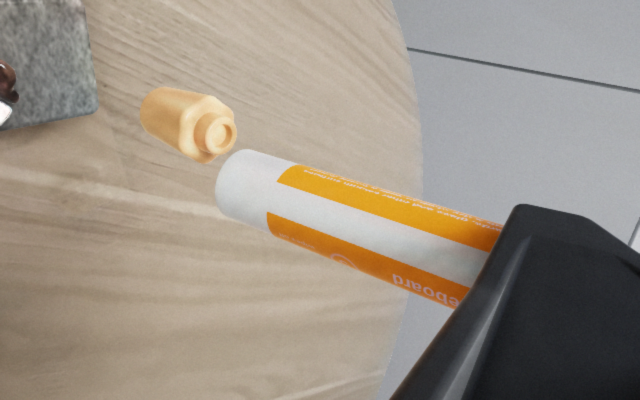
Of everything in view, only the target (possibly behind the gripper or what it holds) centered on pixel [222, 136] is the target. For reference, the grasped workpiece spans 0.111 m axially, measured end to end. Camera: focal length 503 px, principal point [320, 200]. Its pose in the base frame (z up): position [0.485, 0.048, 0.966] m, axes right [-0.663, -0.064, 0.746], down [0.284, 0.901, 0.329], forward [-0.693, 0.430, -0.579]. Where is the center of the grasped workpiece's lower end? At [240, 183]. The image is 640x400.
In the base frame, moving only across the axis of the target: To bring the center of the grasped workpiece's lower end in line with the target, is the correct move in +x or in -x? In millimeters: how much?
-x, 8.2 mm
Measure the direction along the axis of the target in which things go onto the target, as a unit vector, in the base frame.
[0.00, 0.00, -1.00]
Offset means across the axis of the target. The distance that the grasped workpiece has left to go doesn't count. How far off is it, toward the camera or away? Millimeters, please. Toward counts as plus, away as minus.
+4.0 mm
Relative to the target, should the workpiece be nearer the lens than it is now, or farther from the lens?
Farther
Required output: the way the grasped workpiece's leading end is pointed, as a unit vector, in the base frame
[0.10, 0.03, -1.00]
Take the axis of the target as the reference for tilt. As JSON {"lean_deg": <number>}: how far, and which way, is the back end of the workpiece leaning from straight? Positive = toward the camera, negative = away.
{"lean_deg": -4}
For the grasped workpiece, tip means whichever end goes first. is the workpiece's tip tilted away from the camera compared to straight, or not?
no
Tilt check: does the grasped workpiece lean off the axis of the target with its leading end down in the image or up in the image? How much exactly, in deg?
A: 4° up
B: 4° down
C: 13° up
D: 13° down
B
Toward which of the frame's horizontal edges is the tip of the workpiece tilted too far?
Toward the bottom edge
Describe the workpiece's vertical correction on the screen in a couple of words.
Move it up
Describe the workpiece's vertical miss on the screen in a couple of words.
Too far down
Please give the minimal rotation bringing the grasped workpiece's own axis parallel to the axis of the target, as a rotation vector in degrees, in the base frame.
[-2, 5, 0]
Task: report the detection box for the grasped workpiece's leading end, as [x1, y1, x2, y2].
[213, 148, 264, 217]
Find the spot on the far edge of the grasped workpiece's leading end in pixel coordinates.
[260, 191]
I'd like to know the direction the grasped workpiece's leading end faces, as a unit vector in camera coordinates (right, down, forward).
[-0.81, -0.27, 0.52]
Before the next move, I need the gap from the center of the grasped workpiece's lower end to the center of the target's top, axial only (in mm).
17.1 mm
